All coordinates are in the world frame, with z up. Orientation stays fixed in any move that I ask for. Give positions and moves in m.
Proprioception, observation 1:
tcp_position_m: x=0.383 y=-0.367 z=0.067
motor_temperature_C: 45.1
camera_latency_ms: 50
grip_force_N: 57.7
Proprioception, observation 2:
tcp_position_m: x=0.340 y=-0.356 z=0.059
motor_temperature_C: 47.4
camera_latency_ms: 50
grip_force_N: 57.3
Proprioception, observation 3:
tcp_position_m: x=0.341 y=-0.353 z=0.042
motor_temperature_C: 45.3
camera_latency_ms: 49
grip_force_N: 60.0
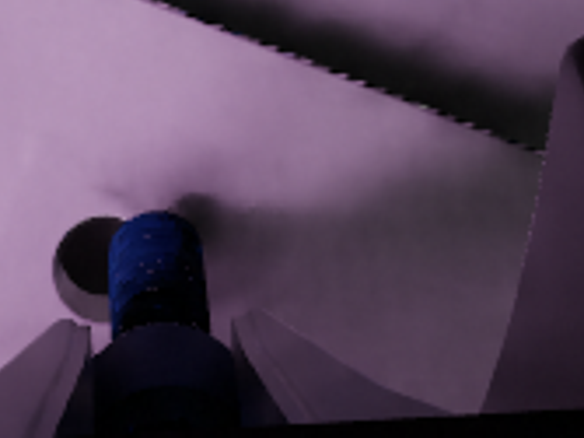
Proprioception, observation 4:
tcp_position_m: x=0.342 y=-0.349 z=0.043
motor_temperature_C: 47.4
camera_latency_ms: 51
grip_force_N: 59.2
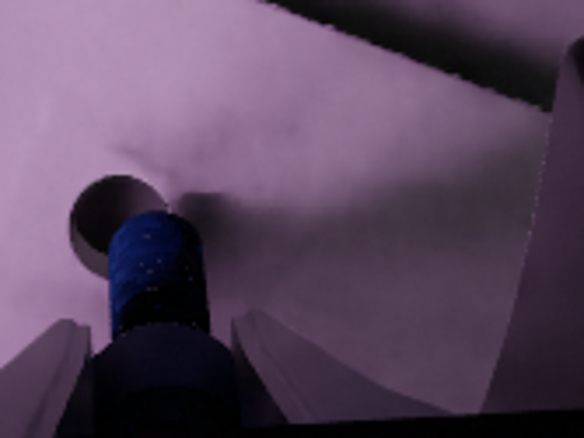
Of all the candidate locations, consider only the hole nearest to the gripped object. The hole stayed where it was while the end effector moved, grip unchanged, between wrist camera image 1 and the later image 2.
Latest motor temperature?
47.4 C
